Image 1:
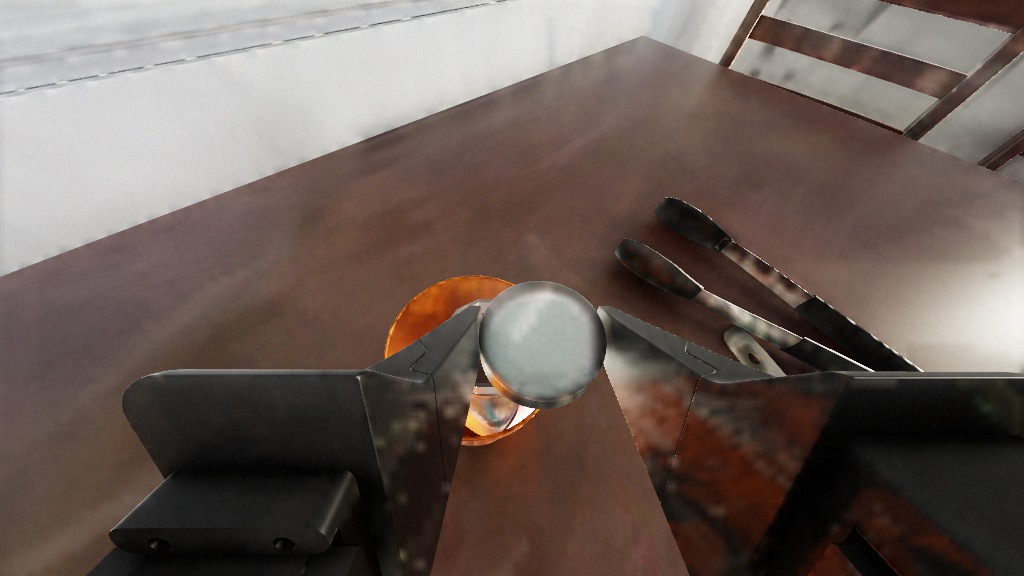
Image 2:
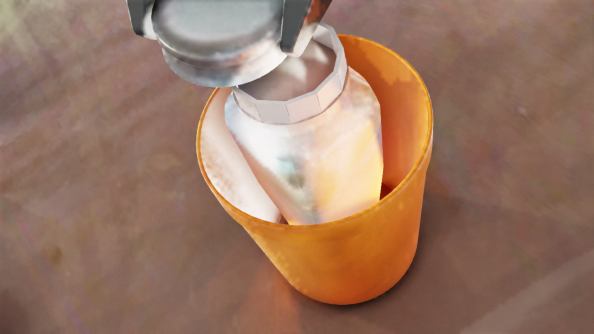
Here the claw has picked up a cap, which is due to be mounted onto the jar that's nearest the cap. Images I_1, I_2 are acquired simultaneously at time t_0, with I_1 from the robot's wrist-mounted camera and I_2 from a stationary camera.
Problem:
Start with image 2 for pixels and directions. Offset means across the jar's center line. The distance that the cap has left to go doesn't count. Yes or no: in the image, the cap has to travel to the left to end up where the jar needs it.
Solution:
No
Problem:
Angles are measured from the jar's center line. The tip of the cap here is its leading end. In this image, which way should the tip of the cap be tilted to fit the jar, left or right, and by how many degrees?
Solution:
Right, 4 degrees
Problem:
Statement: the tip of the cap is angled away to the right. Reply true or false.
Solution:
false
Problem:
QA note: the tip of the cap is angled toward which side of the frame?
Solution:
Left
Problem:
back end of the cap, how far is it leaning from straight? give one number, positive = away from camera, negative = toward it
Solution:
-2°
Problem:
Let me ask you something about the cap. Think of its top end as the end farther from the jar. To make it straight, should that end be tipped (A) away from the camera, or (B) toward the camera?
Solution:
A
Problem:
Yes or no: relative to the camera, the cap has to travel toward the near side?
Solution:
Yes
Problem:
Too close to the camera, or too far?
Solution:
Too far.
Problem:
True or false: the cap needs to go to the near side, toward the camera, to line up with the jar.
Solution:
True
